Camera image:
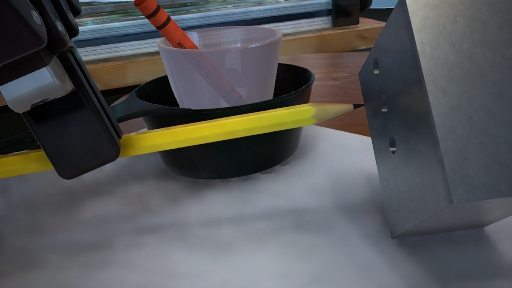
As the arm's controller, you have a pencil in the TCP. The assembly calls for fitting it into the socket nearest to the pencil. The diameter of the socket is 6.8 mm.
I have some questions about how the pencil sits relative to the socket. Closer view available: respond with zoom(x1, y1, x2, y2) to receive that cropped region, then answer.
zoom(280, 30, 410, 160)
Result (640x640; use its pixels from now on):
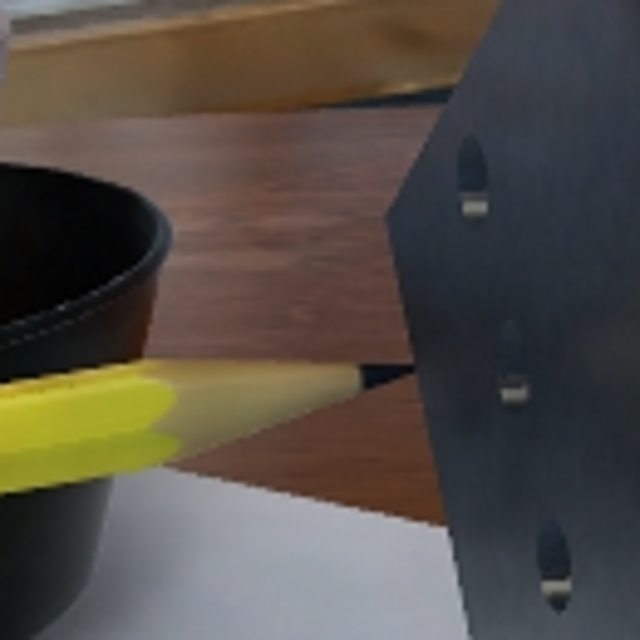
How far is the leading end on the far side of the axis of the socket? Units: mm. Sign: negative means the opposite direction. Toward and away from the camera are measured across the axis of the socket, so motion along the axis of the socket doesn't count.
+2
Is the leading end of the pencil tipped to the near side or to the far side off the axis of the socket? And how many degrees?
2.3° to the near side
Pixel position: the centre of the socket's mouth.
(512,368)
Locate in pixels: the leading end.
(418,367)
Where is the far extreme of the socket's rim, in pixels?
(497,370)
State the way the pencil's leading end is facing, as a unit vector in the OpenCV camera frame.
[0.98, -0.17, 0.06]
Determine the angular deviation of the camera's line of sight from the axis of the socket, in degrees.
71.9
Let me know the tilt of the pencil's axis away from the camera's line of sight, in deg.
75.9
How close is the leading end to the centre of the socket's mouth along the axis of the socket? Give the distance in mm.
6 mm
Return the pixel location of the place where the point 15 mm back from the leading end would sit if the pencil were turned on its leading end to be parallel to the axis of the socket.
(210,389)
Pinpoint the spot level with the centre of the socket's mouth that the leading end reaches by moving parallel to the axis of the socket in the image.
(504,359)
